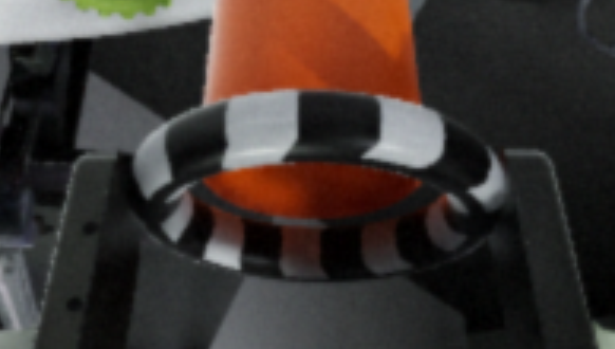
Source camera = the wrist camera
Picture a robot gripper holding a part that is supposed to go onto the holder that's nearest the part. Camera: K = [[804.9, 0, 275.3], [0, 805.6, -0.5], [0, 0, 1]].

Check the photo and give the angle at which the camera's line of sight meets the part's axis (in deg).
66°
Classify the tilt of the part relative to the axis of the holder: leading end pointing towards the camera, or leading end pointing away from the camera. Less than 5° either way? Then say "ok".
ok
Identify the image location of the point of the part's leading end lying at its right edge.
(487, 170)
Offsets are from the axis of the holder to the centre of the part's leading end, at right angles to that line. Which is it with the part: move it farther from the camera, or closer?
Move it farther from the camera, 9 mm.
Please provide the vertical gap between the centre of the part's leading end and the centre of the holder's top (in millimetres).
2 mm
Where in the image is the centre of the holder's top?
(312, 183)
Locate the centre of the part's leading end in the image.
(312, 169)
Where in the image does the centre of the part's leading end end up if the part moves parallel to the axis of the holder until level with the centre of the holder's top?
(312, 161)
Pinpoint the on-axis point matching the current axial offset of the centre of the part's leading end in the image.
(312, 191)
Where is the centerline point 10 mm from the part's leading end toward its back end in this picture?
(312, 228)
